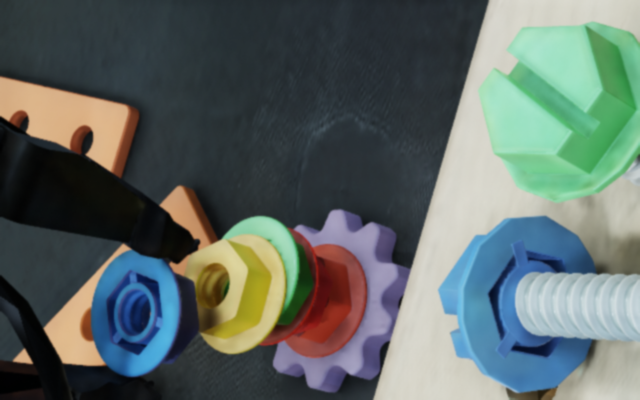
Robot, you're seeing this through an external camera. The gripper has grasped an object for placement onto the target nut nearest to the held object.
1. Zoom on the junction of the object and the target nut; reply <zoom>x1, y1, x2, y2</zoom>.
<zoom>50, 120, 330, 400</zoom>
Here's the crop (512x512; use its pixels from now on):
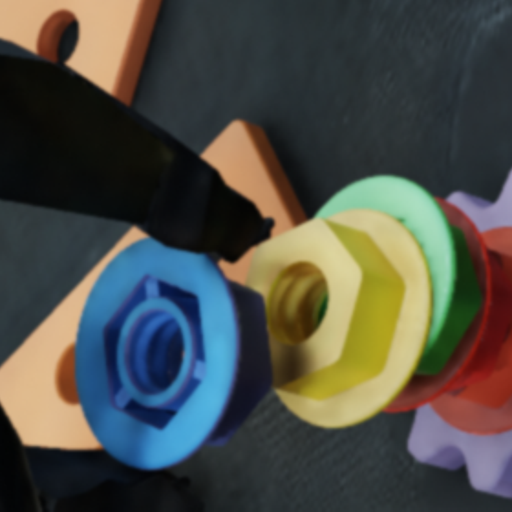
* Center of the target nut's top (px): (296, 302)
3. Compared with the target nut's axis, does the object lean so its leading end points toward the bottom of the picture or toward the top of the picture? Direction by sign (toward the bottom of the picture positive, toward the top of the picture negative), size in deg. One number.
-7
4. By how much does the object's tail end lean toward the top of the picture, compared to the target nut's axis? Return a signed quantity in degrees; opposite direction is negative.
-7
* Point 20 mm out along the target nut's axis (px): (205, 275)
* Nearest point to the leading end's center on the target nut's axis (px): (242, 286)
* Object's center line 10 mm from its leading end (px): (164, 352)
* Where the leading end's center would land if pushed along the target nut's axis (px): (267, 372)
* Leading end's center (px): (213, 357)
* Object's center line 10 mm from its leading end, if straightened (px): (166, 344)
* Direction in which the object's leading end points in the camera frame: [0.66, 0.12, 0.74]
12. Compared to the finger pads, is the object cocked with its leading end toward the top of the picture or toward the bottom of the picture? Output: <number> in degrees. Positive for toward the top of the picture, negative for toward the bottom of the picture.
1
